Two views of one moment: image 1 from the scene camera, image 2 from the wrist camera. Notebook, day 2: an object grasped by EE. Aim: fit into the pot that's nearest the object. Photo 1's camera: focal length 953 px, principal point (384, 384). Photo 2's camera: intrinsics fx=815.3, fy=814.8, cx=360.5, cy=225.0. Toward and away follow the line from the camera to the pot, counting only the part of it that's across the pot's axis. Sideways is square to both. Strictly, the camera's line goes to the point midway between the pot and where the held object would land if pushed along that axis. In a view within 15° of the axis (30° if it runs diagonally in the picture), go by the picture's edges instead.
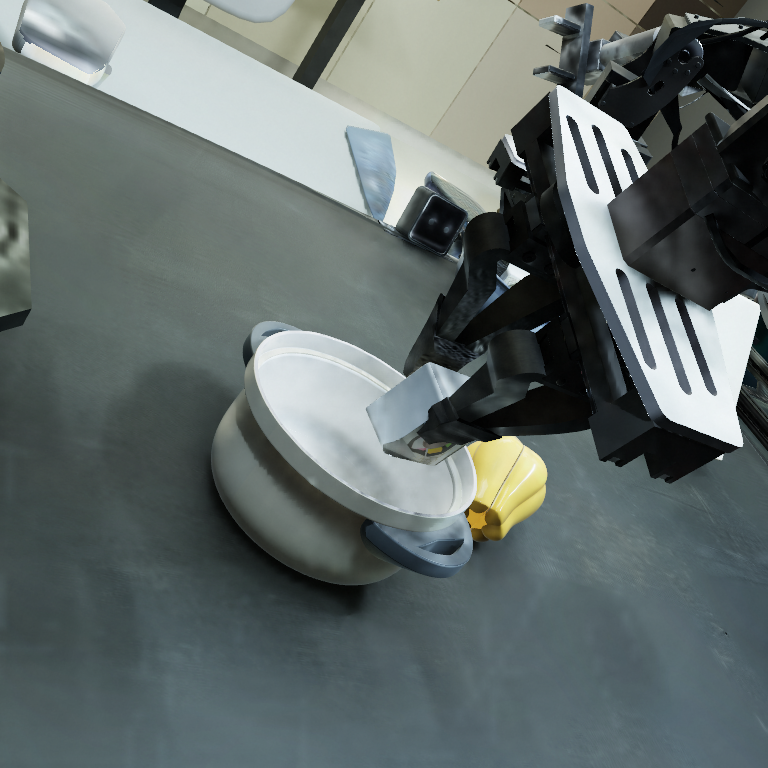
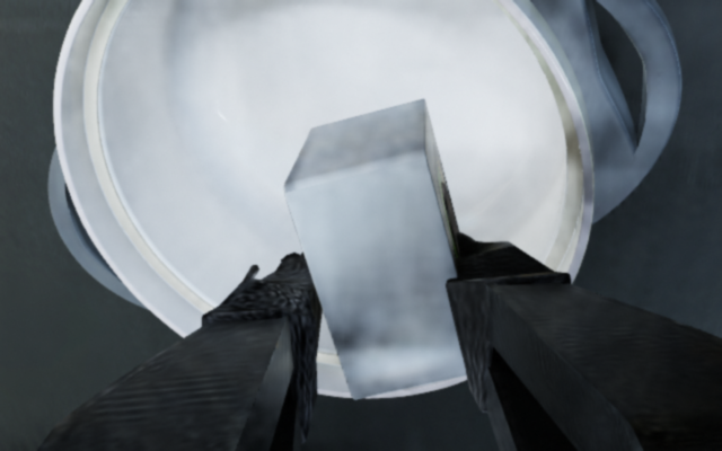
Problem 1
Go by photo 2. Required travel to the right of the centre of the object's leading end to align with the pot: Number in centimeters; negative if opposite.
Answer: -1.71
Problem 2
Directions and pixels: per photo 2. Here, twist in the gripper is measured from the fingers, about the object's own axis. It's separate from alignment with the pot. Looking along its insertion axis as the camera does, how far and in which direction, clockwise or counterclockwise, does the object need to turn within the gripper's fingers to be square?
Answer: It needs to turn 12° clockwise in the fingers.
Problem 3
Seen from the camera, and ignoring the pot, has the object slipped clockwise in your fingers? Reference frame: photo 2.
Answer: No
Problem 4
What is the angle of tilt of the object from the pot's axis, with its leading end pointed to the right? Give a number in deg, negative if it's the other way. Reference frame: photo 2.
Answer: -4
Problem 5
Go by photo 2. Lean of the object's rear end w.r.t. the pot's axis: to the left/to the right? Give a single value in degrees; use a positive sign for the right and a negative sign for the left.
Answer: 4
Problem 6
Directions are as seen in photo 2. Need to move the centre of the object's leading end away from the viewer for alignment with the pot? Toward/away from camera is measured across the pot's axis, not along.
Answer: yes
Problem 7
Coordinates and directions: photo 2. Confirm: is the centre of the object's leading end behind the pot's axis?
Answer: no
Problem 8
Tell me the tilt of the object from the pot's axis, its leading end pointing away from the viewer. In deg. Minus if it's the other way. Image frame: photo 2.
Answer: 14
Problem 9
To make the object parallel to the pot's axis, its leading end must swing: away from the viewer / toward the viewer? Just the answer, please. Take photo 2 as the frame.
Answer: toward
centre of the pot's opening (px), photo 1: (370, 418)
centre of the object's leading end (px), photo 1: (399, 438)
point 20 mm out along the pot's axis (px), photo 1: (394, 386)
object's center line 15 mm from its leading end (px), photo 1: (425, 420)
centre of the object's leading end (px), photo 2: (394, 204)
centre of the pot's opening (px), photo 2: (307, 191)
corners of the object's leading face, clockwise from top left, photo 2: (313, 125), (424, 96), (471, 278), (367, 302)
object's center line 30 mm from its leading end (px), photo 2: (389, 268)
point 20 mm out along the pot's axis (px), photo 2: (276, 242)
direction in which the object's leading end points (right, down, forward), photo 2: [0.07, -0.37, 0.93]
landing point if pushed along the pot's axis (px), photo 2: (403, 184)
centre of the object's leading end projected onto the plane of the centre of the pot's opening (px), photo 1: (389, 452)
